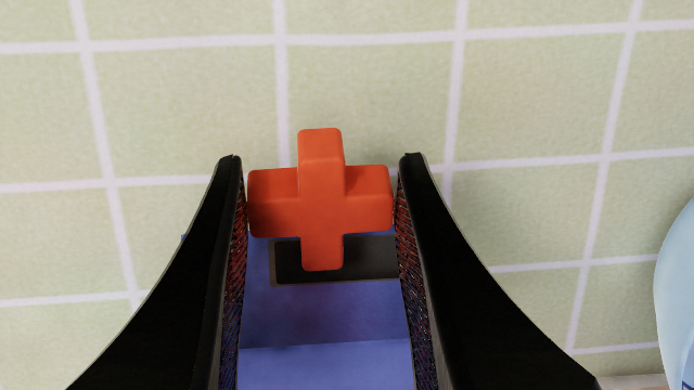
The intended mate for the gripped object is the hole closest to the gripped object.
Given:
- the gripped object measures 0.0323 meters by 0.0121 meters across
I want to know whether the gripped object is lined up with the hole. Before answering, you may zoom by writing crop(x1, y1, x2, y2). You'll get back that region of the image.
crop(130, 90, 430, 390)
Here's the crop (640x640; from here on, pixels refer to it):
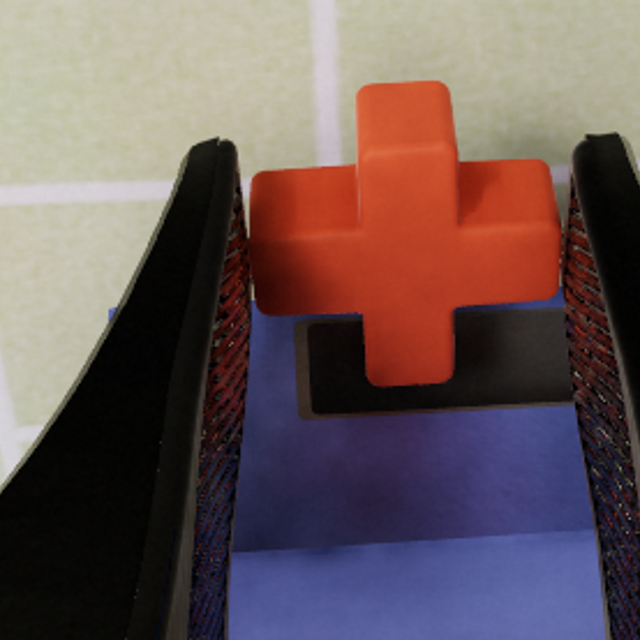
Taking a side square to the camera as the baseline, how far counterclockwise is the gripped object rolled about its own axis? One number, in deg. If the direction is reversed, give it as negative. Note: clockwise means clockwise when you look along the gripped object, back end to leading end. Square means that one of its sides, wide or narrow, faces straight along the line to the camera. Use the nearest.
+3
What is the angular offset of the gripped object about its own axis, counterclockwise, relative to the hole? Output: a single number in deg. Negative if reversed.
-2
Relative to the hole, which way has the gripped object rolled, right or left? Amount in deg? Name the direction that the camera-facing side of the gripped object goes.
Left, 2°
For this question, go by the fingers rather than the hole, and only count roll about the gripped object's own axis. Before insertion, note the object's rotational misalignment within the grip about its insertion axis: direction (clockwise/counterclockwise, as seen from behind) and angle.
Counterclockwise, 2°
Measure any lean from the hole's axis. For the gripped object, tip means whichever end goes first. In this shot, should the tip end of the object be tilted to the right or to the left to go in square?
It should be tilted to the left.
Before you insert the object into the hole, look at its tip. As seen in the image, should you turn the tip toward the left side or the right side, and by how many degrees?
The left side, 2 degrees
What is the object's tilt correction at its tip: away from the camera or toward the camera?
The tip needs 8° away from the camera.
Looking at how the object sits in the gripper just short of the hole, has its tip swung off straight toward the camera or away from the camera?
Its tip has swung 8° toward the camera.
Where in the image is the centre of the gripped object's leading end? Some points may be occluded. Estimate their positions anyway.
(407, 350)
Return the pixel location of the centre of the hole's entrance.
(455, 360)
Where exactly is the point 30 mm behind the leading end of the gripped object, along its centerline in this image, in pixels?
(406, 137)
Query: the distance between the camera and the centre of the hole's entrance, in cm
18.4 cm
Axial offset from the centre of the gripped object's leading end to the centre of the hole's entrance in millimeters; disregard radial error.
1.4 mm
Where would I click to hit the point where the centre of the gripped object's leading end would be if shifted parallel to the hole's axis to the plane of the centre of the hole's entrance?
(407, 358)
